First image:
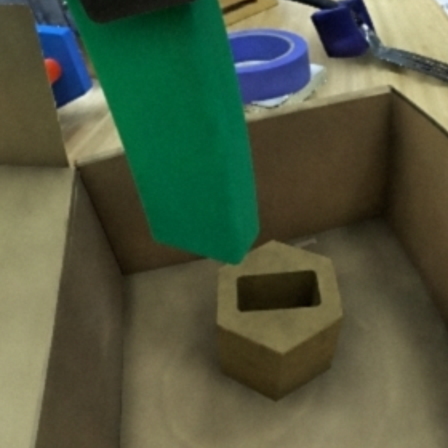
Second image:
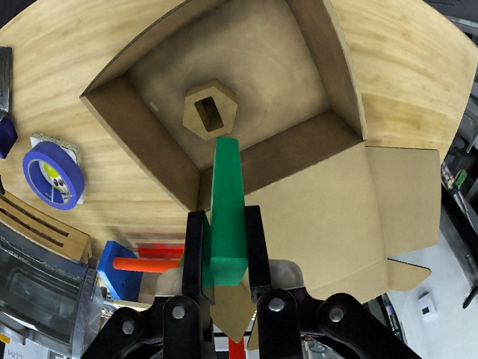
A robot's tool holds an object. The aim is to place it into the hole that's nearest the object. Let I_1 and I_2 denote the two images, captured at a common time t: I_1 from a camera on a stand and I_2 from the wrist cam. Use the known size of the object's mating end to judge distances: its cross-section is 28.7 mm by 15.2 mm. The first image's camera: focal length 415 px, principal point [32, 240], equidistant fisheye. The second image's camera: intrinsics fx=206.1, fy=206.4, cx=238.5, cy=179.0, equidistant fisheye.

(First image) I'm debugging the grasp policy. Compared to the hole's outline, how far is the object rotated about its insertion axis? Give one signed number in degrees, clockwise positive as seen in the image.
28°

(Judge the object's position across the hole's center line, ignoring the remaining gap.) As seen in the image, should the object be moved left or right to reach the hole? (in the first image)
Right

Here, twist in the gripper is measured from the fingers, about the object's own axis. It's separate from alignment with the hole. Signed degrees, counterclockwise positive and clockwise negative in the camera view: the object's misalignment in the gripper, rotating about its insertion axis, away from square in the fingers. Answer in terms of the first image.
-15°

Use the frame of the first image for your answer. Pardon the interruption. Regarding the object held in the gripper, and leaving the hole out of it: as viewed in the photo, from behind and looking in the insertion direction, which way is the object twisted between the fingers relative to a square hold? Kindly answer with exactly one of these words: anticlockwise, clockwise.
clockwise

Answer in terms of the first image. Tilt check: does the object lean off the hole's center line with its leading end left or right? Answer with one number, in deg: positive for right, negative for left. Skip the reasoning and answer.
0
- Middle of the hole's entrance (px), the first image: [278, 290]
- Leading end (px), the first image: [205, 235]
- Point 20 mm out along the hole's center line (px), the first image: [278, 248]
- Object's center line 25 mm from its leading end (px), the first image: [189, 160]
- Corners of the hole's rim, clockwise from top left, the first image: [236, 276], [315, 269], [321, 305], [236, 312]
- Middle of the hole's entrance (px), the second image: [209, 114]
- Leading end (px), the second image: [225, 154]
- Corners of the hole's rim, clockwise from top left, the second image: [193, 102], [211, 95], [224, 126], [207, 132]
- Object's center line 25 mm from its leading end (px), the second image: [225, 176]
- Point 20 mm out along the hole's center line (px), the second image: [207, 124]
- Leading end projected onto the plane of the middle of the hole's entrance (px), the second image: [225, 134]
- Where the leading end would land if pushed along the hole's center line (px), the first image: [217, 308]
